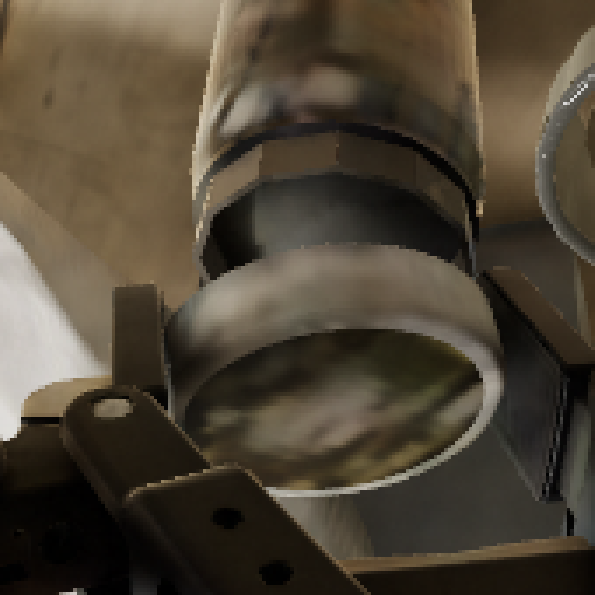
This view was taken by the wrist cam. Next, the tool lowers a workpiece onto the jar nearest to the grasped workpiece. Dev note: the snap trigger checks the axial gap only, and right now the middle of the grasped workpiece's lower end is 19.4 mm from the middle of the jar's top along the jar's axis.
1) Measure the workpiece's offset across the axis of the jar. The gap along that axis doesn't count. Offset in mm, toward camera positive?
2.0 mm

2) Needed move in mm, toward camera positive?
-2.0 mm

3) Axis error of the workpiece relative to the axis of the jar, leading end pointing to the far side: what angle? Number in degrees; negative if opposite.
0

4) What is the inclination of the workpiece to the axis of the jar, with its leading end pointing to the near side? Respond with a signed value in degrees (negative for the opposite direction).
0

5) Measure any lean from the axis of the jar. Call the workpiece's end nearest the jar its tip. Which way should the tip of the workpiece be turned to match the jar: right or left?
Right

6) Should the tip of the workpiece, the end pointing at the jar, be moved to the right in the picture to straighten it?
Yes
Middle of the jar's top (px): [333, 267]
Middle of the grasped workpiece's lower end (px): [325, 354]
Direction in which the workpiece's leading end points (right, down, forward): [0.01, -0.73, 0.68]
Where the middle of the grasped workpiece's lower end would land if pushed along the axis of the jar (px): [333, 259]
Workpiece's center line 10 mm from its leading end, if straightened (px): [320, 407]
